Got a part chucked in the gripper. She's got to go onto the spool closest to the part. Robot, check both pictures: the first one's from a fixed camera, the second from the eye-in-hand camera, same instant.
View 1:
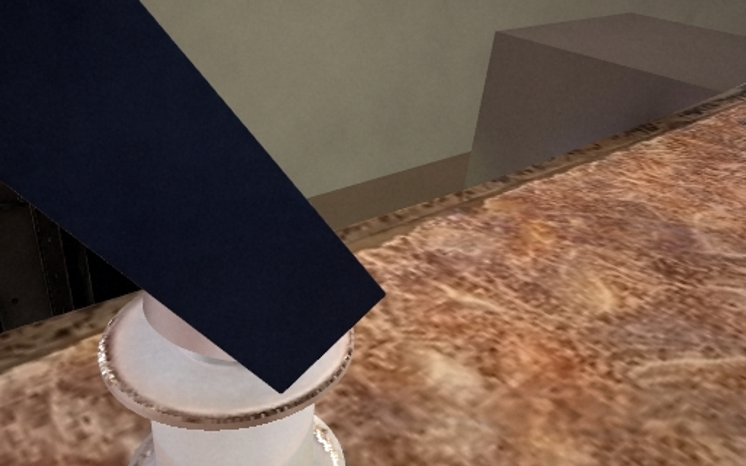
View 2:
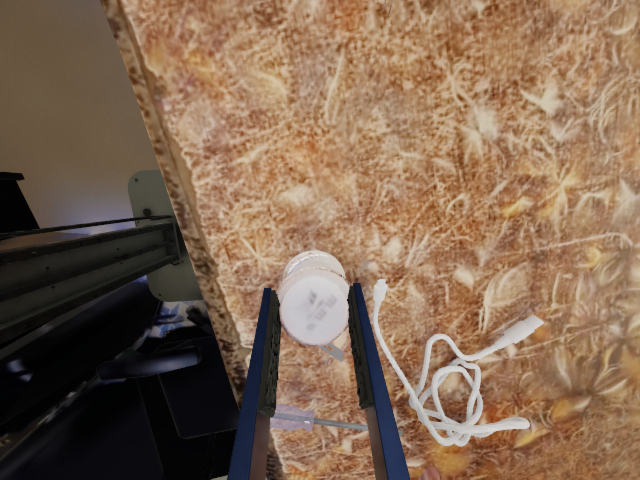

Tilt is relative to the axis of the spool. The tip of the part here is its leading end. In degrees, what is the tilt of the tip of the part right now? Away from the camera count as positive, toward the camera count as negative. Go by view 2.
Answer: +10°
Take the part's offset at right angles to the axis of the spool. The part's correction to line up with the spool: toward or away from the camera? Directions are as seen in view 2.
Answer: Away
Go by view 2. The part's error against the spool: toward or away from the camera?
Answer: Toward
